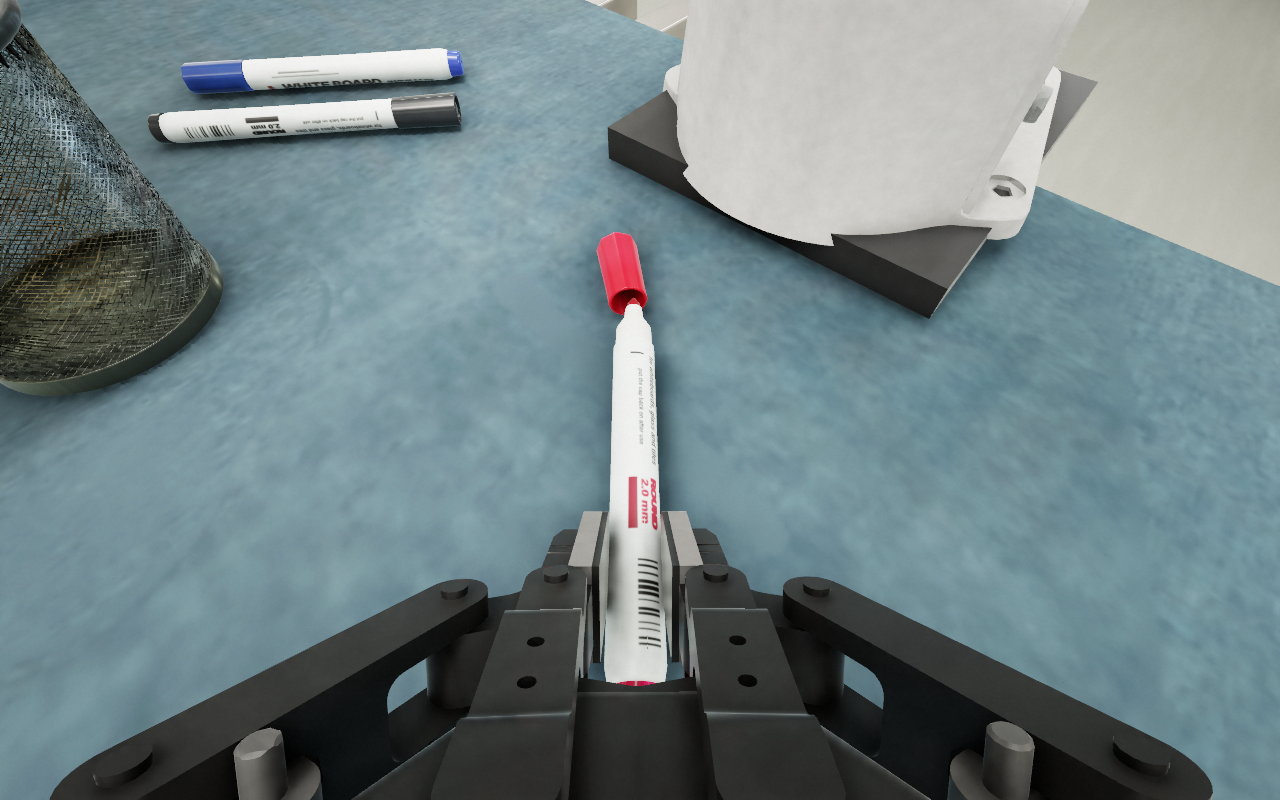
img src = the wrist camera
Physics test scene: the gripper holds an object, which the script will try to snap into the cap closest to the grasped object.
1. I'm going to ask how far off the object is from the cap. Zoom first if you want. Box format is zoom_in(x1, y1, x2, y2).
zoom_in(570, 260, 670, 360)
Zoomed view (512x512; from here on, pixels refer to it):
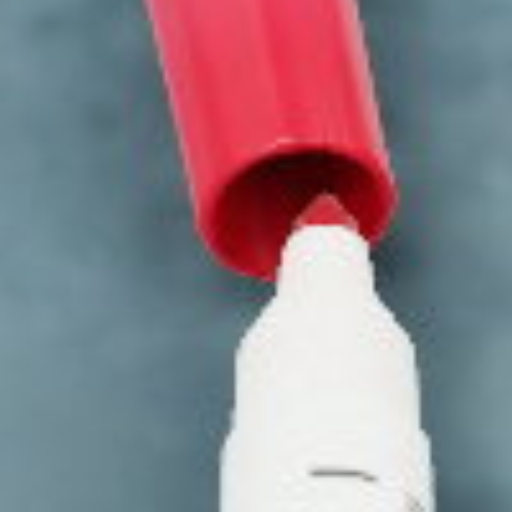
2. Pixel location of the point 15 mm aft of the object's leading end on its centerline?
(326, 343)
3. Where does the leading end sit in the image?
(325, 201)
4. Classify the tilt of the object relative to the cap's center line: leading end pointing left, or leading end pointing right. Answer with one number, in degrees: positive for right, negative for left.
+8.4
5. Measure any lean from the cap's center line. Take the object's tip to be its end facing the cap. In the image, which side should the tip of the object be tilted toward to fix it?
Left
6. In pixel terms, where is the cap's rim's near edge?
(283, 151)
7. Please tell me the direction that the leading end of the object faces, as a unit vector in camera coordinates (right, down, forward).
[-0.01, -0.80, 0.61]
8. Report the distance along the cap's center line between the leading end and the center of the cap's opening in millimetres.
1.4 mm
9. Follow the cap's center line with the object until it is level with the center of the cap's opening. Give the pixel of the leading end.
(322, 187)
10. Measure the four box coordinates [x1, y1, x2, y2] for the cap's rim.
[211, 149, 383, 274]
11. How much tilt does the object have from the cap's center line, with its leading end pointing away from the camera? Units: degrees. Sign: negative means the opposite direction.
+4.2
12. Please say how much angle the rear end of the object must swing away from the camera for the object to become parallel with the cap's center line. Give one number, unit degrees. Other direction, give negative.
+4.2
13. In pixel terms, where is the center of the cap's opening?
(297, 213)
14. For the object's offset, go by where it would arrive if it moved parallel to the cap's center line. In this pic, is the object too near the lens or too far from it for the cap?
Too near
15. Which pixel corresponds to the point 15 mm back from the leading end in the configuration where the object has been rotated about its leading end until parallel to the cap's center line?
(358, 348)
